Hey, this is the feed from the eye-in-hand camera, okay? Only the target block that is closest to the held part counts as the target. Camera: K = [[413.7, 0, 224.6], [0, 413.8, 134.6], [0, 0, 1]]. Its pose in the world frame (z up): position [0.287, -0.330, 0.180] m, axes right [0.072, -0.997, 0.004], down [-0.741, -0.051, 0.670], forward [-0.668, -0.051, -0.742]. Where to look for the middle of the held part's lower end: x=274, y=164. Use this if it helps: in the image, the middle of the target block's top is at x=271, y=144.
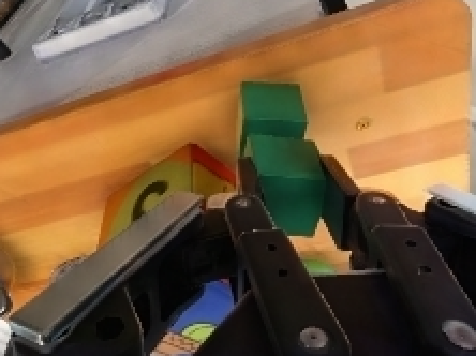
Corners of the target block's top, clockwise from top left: x=243, y=118, x=309, y=121, x=296, y=167, x=237, y=164
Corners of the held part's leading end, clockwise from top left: x=248, y=132, x=314, y=140, x=297, y=192, x=235, y=187
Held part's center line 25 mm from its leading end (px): x=285, y=201
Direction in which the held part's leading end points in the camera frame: [-0.08, -0.52, 0.85]
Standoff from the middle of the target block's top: 13 mm
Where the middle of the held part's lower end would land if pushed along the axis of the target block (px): x=271, y=144
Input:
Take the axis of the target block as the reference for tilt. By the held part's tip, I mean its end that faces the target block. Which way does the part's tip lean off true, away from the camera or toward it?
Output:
Away
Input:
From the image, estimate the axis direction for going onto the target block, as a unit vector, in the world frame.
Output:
[0.00, 0.00, -1.00]
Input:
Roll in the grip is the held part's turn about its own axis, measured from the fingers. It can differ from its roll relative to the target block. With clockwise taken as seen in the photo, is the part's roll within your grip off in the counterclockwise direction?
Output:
No
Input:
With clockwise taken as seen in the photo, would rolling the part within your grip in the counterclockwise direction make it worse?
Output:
No
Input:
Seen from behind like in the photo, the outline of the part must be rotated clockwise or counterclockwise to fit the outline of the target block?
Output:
counterclockwise
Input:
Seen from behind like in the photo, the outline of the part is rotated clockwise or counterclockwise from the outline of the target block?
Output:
clockwise
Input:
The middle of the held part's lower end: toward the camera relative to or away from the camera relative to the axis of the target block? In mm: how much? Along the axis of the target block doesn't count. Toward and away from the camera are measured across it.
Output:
0 mm
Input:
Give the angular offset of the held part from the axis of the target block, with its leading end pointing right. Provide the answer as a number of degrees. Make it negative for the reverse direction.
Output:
-5.9
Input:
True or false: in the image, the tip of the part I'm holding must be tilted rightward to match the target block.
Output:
True
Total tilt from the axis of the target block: 11.7°
